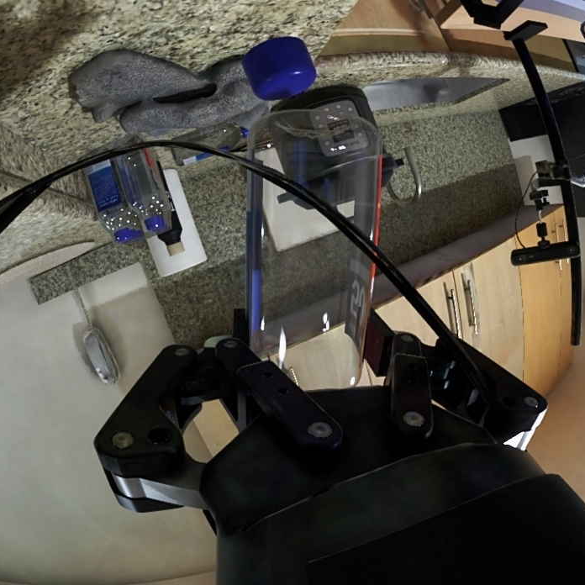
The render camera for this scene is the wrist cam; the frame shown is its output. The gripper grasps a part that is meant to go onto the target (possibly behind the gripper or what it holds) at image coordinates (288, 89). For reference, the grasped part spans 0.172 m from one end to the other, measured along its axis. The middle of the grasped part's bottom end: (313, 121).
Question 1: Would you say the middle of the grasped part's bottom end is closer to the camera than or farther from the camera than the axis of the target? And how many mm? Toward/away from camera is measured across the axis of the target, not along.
14.5 mm farther
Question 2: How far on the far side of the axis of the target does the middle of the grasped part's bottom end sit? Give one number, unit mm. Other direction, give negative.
14.5
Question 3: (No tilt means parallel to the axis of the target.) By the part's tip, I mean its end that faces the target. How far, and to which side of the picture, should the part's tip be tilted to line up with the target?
20.8° to the left
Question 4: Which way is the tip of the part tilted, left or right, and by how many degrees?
Right, 20.8 degrees
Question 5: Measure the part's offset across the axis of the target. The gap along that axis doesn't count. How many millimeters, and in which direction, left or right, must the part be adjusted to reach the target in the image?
5.6 mm, left
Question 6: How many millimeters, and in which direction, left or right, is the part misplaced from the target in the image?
5.6 mm, right
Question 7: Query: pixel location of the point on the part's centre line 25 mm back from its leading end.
(312, 170)
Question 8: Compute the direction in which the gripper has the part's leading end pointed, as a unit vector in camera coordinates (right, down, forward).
[0.02, -0.97, -0.24]
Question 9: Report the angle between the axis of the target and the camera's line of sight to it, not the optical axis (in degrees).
69.3
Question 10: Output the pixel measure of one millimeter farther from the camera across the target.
0.8
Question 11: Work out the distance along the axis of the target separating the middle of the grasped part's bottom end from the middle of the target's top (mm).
15.2
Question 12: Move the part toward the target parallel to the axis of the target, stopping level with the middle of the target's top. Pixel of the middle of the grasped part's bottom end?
(303, 94)
